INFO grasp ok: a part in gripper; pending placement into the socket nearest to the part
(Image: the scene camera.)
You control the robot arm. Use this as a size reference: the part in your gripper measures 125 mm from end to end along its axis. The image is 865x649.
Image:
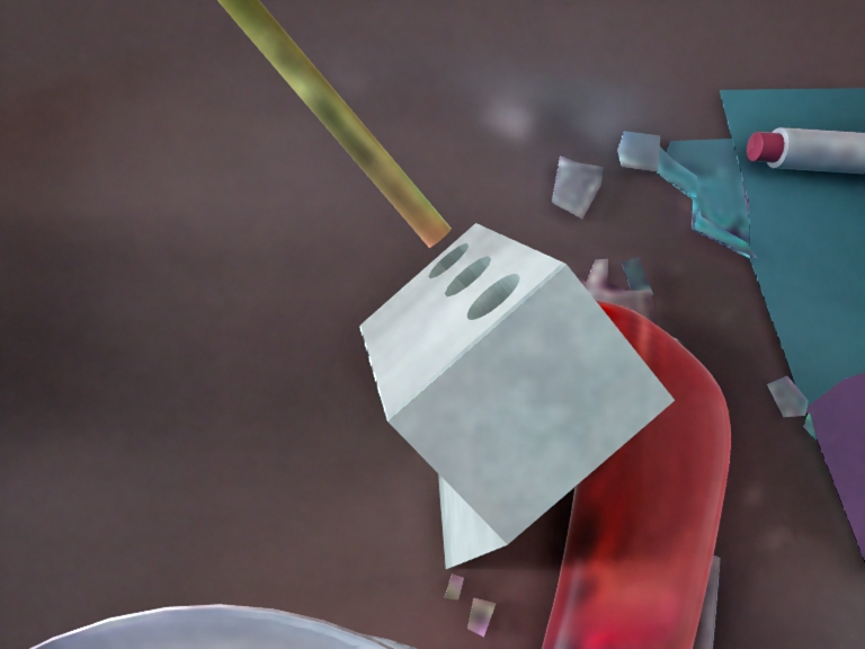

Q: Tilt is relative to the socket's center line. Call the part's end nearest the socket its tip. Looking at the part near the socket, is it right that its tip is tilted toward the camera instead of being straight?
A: Yes
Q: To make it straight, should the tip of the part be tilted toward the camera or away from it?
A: The tip should be tilted 4° away from the camera.
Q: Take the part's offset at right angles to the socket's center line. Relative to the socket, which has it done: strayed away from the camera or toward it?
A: away
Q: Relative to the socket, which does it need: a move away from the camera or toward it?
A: toward
